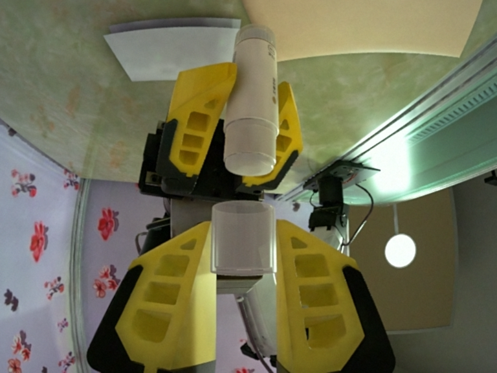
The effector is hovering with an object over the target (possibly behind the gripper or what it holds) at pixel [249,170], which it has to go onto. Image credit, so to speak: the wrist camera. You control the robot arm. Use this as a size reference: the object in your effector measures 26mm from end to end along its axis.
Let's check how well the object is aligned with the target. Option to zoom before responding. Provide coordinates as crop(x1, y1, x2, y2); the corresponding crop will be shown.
crop(150, 130, 310, 290)
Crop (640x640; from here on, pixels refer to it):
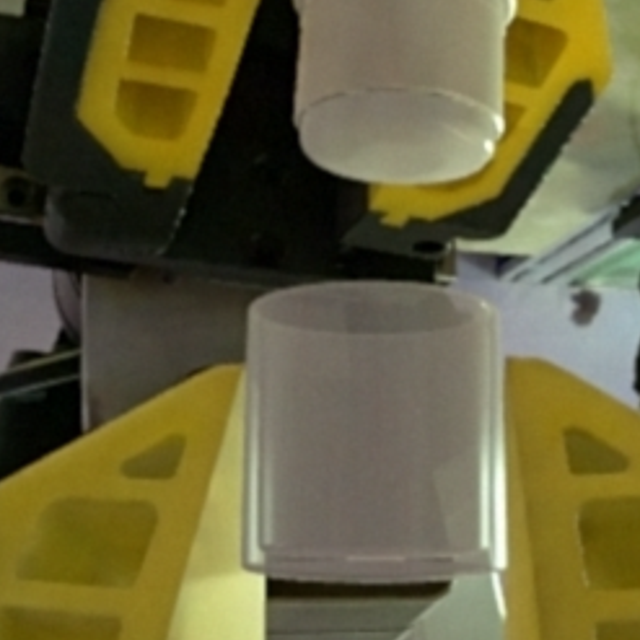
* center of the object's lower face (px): (373, 311)
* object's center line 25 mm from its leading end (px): (373, 559)
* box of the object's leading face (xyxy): [249, 280, 498, 335]
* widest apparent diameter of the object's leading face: 248 px
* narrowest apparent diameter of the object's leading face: 55 px
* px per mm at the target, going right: 9.4
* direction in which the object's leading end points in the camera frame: [0.00, -0.95, 0.31]
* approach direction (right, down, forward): [0.03, -0.96, 0.27]
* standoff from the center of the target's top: 16.2 mm
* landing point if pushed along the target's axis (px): (378, 161)
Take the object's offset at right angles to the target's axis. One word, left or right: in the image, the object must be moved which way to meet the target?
right
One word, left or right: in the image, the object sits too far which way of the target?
left
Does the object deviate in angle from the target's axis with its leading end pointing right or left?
left
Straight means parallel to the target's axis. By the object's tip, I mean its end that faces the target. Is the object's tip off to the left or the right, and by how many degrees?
The left, 2°
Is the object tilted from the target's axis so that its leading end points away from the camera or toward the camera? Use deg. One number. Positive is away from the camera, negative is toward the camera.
2
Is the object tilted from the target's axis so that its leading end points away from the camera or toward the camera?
away
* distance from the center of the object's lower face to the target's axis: 2.1 mm
